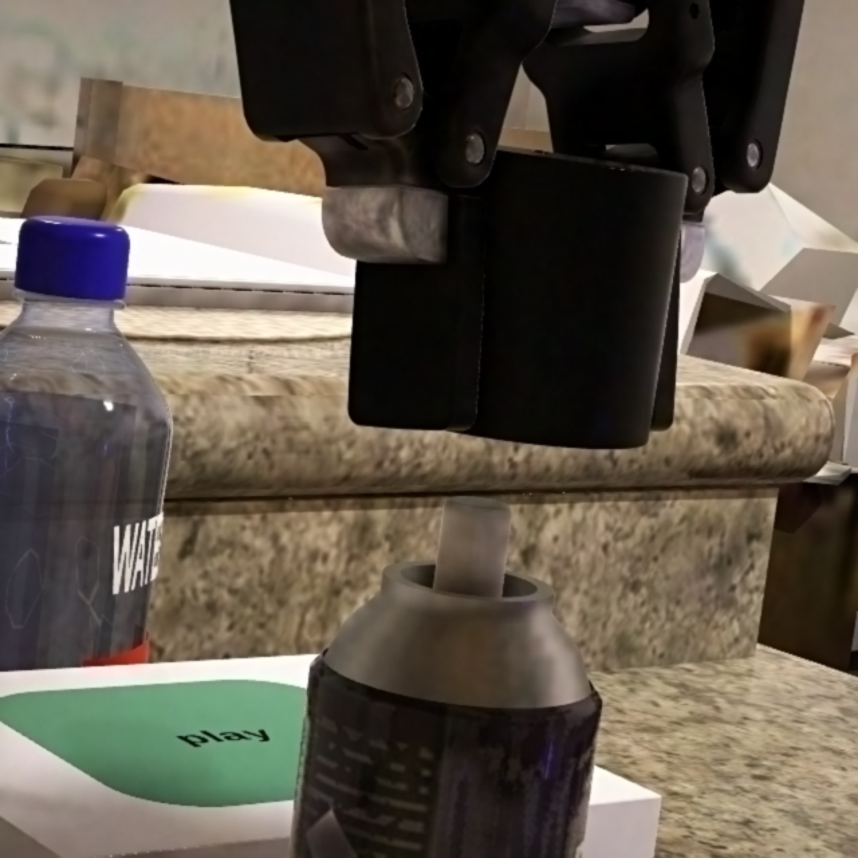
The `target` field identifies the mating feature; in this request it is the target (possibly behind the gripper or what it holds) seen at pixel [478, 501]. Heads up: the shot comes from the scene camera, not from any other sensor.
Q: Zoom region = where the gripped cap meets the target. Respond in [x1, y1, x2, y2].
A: [270, 130, 770, 630]
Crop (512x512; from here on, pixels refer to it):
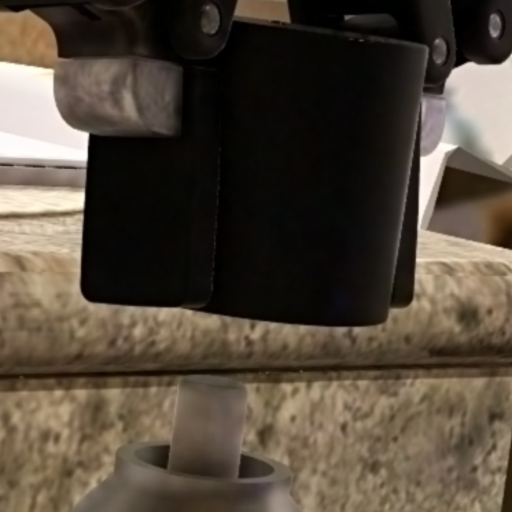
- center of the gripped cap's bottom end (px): x=236, y=297
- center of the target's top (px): x=214, y=380
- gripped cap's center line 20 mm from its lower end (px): x=252, y=180
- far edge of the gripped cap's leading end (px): x=238, y=279
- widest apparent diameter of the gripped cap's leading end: 305 px
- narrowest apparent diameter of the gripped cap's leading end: 38 px
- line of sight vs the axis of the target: 80 deg
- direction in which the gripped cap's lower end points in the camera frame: [-0.14, 0.98, 0.13]
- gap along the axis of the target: 14 mm
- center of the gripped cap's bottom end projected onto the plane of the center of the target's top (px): x=225, y=379

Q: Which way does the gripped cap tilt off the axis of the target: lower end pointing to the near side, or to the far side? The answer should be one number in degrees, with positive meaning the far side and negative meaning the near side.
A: -1

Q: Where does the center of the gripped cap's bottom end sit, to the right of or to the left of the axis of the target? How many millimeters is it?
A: 2 mm right

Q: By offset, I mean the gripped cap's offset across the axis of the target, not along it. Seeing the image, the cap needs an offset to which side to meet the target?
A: The left

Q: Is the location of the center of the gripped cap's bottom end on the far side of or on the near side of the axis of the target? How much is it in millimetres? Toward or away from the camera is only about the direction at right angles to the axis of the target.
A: 2 mm to the far side

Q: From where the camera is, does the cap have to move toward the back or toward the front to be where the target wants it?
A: front

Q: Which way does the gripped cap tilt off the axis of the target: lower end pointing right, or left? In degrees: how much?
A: 1 deg left
